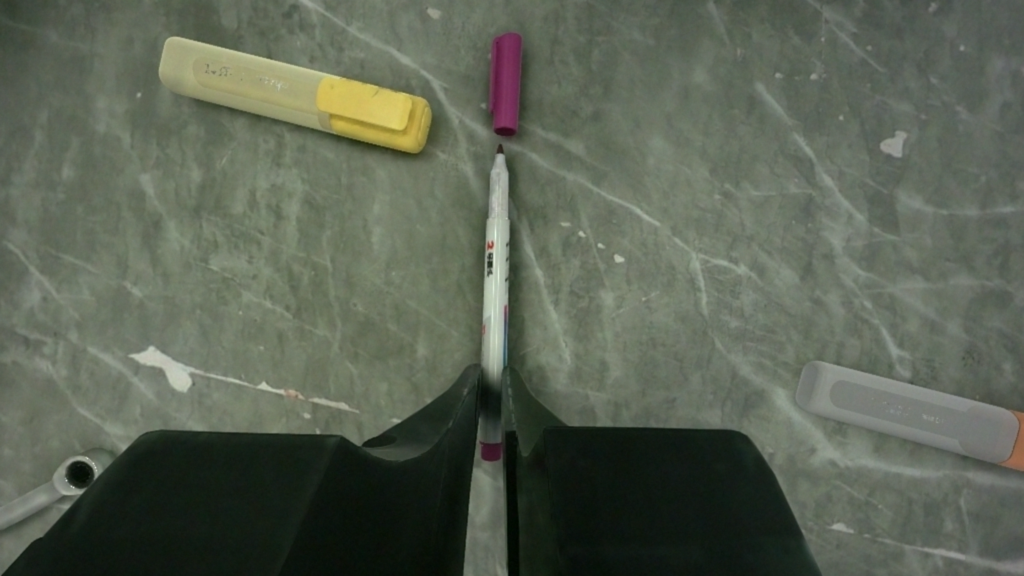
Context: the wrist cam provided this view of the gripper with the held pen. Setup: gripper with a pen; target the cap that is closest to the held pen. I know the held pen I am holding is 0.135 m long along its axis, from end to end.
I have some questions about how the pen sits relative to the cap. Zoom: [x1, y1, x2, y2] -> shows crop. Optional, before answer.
[440, 90, 560, 210]
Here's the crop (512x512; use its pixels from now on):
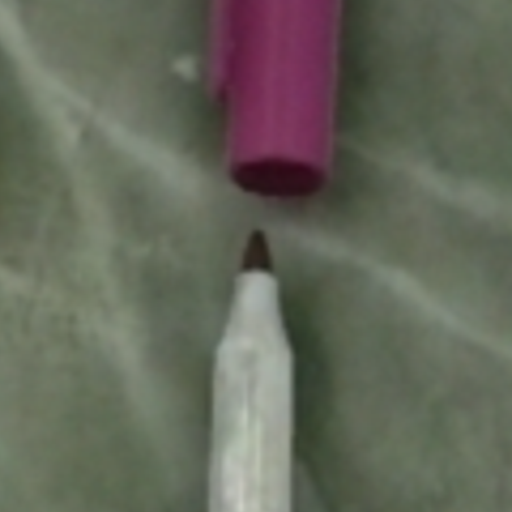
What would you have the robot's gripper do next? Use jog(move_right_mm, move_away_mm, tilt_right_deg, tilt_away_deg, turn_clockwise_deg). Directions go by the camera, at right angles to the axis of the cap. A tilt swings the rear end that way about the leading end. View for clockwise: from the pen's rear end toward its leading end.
jog(1.9, 2.0, -1, 7, 0)
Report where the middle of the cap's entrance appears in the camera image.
(278, 178)
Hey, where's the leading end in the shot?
(257, 230)
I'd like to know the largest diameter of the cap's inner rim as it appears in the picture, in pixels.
87 px
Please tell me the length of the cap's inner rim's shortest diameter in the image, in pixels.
37 px
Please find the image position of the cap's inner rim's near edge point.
(279, 159)
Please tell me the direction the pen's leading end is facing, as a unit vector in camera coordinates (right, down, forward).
[0.02, -1.00, 0.09]
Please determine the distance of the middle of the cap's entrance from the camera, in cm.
17.0 cm
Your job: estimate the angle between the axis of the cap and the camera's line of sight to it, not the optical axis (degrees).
67 deg
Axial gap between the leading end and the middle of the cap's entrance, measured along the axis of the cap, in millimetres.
6.3 mm
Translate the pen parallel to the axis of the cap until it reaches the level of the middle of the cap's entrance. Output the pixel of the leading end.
(260, 169)
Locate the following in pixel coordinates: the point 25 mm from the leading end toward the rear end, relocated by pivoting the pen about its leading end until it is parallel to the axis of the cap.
(247, 469)
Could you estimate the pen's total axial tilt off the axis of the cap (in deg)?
7 deg
